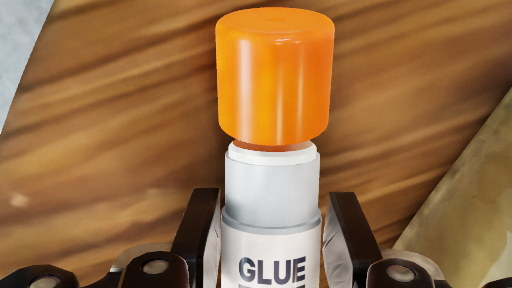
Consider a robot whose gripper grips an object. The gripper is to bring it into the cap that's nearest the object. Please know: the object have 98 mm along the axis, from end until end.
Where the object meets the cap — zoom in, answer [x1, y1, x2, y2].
[180, 8, 460, 288]
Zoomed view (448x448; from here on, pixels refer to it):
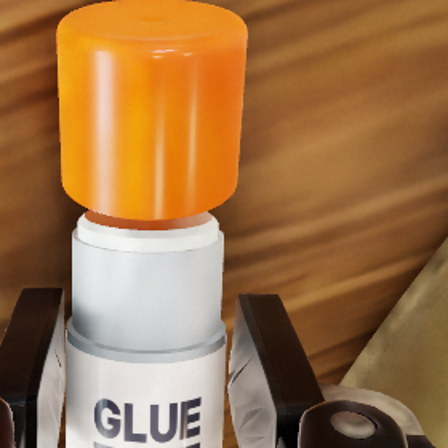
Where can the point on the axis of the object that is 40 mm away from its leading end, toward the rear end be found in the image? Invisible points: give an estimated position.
(144, 442)
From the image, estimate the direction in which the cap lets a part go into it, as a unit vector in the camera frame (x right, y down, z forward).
[-0.01, -0.88, -0.47]
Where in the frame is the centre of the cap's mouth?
(149, 179)
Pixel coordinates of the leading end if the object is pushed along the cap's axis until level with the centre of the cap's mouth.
(148, 179)
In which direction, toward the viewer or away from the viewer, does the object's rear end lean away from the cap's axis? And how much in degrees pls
Toward, 16 deg
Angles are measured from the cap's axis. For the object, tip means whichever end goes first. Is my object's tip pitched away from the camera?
Yes.
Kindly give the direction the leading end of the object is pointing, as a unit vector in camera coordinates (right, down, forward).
[0.01, -0.98, -0.22]
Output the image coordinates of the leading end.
(148, 214)
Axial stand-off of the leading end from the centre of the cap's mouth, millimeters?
6.2 mm
